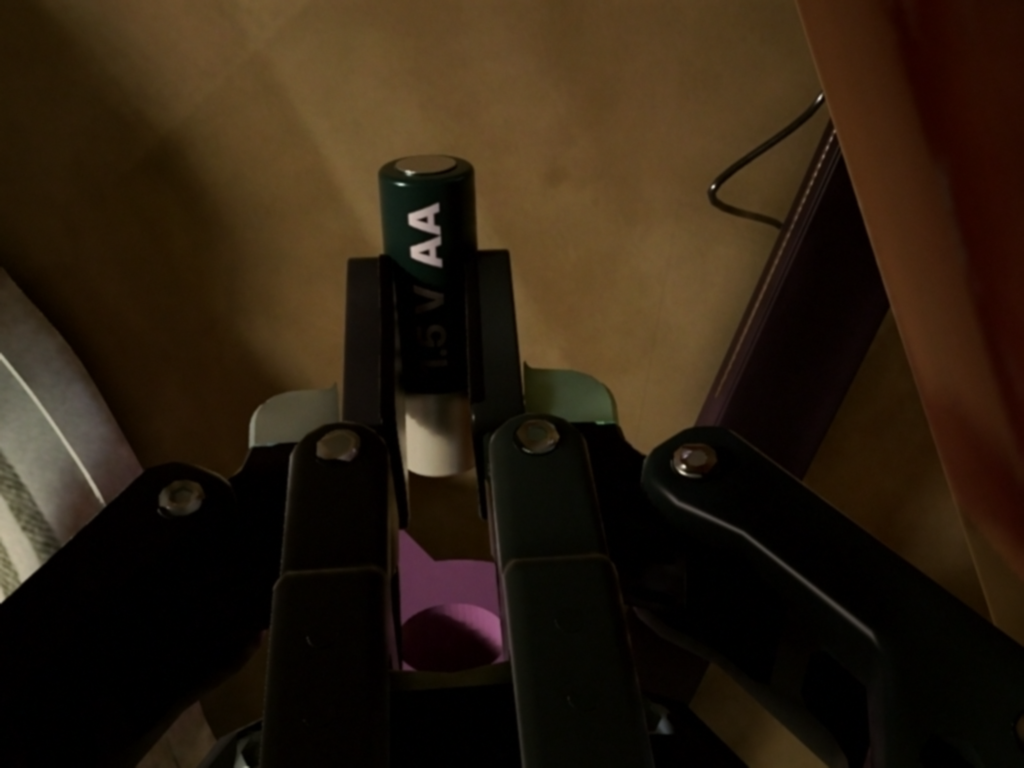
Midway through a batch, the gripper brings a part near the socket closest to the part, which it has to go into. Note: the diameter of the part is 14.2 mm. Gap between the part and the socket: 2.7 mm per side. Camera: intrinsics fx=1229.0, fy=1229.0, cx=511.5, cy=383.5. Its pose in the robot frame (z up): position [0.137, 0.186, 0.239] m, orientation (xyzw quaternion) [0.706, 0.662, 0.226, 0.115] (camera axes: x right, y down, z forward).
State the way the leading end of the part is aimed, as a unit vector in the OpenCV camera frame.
[0.02, 0.89, 0.45]
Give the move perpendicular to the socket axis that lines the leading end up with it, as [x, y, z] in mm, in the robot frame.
[0.0, -0.5, 2.0]
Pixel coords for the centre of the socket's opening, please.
[451, 638]
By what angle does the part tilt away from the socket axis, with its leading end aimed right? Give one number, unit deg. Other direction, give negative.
0
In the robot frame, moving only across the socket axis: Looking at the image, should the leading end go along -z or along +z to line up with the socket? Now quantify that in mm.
+z, 2.0 mm
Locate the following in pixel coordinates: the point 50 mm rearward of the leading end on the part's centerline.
[425, 166]
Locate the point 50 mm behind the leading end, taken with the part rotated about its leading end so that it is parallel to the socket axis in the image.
[426, 169]
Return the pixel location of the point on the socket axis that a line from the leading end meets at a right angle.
[441, 470]
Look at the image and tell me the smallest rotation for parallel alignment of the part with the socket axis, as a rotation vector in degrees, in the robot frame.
[0, 2, 0]
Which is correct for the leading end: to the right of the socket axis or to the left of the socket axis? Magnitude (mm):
right, 0.3 mm
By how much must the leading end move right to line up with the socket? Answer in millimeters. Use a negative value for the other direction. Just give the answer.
-0.3
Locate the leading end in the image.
[443, 463]
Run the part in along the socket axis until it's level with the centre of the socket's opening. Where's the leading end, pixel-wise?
[452, 630]
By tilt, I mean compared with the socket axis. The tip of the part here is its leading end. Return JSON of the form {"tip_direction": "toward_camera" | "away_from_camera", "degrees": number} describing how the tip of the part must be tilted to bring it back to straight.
{"tip_direction": "away_from_camera", "degrees": 2}
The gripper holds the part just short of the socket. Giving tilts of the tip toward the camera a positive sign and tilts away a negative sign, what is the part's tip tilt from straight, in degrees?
+2°
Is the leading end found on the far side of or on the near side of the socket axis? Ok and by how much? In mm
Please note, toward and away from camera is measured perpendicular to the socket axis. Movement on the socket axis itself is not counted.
far side, 2.1 mm
